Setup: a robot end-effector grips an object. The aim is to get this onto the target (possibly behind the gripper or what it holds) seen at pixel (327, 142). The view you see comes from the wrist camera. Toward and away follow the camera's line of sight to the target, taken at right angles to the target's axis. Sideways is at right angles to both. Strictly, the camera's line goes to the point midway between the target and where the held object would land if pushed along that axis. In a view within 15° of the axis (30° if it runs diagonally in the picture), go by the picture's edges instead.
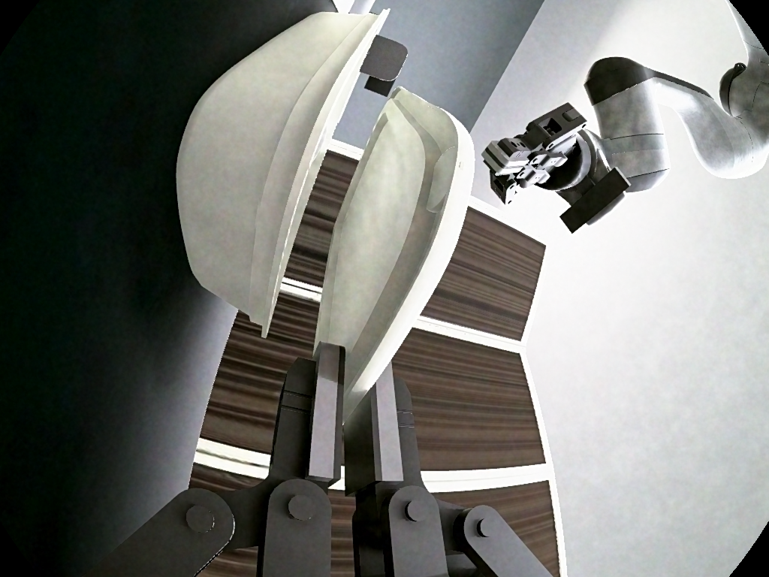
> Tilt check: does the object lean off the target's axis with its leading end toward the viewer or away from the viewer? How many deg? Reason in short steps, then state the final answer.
If it were straight, the object would be seen about 98° from end-on
It's seen about 97° from end-on
Its tail end leans 98 - 97 = 1° toward the viewer, so its leading end points away from the viewer
Final answer: away, 1 deg
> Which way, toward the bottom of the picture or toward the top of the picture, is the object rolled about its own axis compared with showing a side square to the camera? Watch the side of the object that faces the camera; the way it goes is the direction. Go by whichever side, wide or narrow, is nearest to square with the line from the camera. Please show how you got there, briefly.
Across its leading end, its midline runs from [321, 294] to [407, 92]
Square to the camera, that would run from [319, 317] to [397, 98]
So it's rolled about 24° toward the bottom of the picture
Final answer: down
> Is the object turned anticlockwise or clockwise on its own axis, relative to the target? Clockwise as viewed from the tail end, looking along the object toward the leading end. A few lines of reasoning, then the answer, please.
Across its leading end, its midline runs from [321, 294] to [407, 92]
Matched to the target, that would run from [326, 268] to [409, 105]
So it's rolled about 21° clockwise
Final answer: clockwise
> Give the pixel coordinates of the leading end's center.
[355, 207]
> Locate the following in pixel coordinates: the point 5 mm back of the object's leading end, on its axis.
[365, 210]
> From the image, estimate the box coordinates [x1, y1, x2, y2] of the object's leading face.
[308, 85, 422, 415]
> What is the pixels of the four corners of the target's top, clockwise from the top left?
[390, 4], [262, 356], [310, 148], [330, 140]
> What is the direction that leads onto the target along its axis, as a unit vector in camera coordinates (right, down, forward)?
[-0.91, -0.27, -0.30]
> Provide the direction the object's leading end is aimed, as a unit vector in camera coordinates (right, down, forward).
[-0.92, -0.27, -0.29]
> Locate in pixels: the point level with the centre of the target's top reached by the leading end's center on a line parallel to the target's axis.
[308, 191]
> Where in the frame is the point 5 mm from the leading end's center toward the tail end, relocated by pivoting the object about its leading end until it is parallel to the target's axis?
[365, 210]
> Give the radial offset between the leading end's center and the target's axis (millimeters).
28.6 mm
